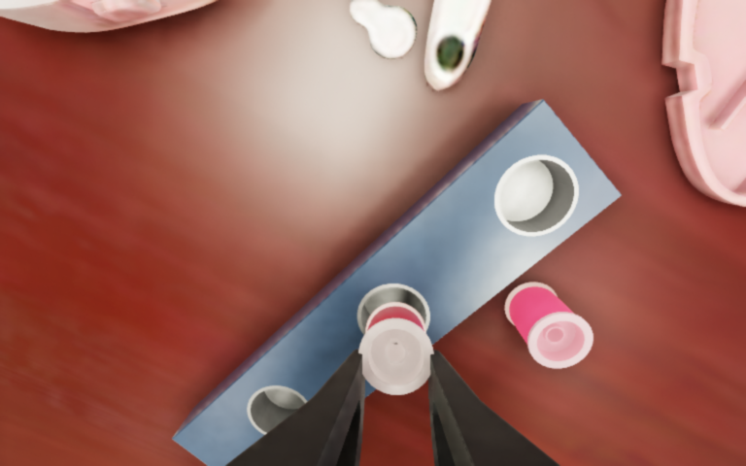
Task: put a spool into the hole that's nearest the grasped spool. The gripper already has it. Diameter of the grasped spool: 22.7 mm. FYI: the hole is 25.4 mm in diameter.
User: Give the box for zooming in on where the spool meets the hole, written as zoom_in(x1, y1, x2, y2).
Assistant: zoom_in(310, 210, 520, 420)
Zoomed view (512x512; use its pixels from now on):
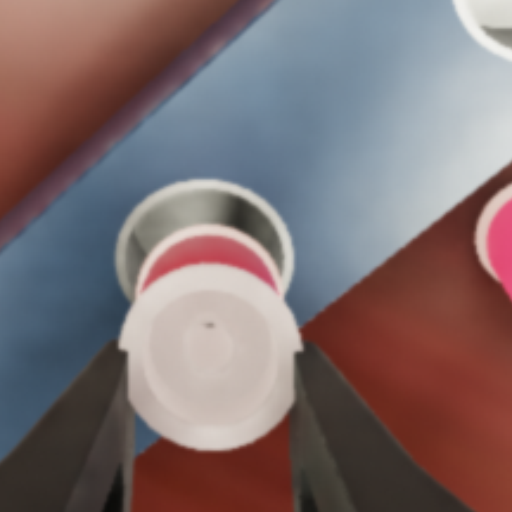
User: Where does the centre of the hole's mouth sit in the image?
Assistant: (204, 261)
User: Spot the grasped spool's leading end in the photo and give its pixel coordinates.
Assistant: (209, 296)
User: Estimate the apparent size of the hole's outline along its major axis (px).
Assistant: 160
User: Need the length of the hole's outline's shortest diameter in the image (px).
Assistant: 141
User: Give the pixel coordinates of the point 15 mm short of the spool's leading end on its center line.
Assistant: (209, 326)
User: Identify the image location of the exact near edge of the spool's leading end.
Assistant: (207, 223)
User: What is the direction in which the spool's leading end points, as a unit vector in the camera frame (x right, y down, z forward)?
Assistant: [0.06, 0.01, 1.00]
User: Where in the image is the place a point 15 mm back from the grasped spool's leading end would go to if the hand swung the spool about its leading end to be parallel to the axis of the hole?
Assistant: (211, 356)
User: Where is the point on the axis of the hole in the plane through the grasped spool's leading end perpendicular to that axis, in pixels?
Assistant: (204, 279)
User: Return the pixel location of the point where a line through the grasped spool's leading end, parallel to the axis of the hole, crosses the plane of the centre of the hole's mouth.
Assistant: (208, 277)
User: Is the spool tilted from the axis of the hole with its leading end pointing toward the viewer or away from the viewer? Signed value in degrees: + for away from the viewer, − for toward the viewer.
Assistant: 17
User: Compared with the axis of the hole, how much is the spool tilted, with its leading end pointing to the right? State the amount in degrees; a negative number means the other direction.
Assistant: 0
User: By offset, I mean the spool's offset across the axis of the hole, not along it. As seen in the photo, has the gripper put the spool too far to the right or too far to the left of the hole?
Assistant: It has put it too far to the right.
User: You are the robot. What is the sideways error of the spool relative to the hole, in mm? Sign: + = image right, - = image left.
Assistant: +0.7 mm
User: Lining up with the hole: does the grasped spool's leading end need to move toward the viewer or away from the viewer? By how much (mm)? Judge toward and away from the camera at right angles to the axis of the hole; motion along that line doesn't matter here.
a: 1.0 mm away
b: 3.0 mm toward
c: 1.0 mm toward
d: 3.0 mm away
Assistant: b
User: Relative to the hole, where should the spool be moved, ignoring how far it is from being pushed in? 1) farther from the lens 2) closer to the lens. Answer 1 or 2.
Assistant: 2
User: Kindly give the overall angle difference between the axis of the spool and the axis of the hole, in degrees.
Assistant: 17
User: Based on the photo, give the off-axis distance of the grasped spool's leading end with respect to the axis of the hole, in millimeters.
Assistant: 3.1
